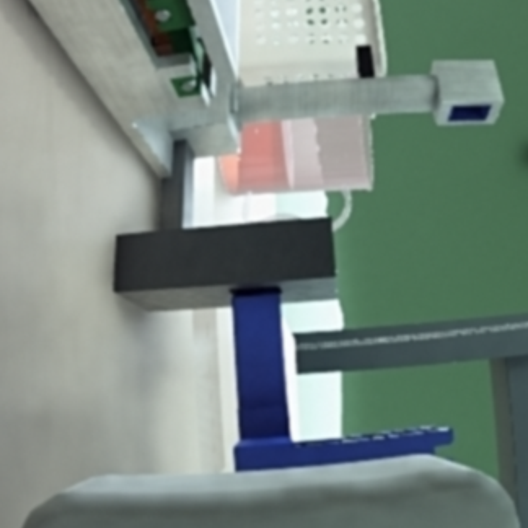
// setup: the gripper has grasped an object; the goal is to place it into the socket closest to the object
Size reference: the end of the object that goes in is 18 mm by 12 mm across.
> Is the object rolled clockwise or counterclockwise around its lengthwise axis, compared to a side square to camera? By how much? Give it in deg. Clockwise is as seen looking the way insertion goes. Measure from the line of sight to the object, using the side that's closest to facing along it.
1 deg counterclockwise
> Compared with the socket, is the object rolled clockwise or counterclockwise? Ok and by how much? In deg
7 deg clockwise
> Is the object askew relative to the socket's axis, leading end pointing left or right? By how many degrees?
1 deg left
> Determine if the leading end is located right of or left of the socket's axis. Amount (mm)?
0.0 mm
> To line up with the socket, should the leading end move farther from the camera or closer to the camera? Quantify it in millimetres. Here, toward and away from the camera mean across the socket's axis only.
Unclear from this view: somewhere between 2.0 mm closer and 9.0 mm farther. A closer look or another angle would help.
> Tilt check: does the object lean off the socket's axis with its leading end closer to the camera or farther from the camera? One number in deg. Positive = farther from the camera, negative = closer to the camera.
-1
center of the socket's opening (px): [255, 291]
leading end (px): [256, 296]
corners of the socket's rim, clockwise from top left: [227, 289], [279, 285], [283, 294], [234, 297]
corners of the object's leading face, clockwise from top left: [230, 294], [280, 292], [279, 298], [233, 301]
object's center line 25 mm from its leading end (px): [260, 363]
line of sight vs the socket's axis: 76 deg
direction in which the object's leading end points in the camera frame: [-0.08, -0.96, 0.26]
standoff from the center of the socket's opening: 1.9 mm
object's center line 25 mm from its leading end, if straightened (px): [258, 363]
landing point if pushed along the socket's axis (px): [255, 291]
